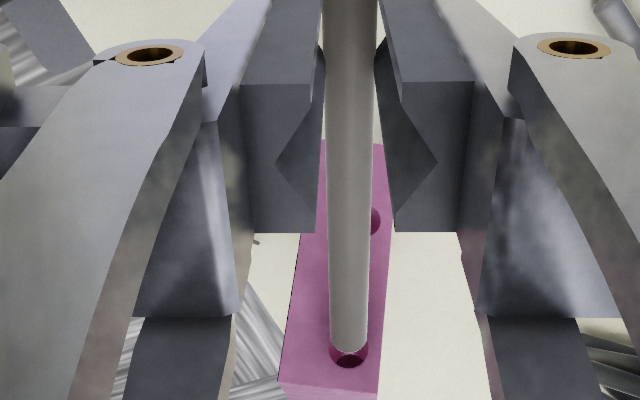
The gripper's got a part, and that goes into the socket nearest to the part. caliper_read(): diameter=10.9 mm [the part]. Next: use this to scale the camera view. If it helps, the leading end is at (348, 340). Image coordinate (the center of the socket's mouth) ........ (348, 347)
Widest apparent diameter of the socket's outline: 41 px
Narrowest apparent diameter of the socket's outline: 40 px
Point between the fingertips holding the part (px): (349, 23)
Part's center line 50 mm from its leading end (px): (348, 209)
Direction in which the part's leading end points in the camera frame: [0.03, 0.80, 0.61]

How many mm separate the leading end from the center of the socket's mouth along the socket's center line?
Unclear from nearly end-on: about 0 to 12 mm. A look from the side would settle it.
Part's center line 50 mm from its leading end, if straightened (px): (344, 288)
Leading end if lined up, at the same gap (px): (347, 342)
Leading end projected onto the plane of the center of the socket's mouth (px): (348, 345)

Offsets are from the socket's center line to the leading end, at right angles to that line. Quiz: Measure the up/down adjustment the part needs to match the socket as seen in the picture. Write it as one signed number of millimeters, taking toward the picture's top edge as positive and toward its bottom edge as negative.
-1 mm

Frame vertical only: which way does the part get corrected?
Toward the bottom

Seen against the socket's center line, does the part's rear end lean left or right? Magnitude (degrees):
Right, 2 degrees

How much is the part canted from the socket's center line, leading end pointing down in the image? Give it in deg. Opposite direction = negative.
26

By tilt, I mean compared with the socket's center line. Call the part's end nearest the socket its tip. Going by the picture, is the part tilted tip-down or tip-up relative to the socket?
tip-down
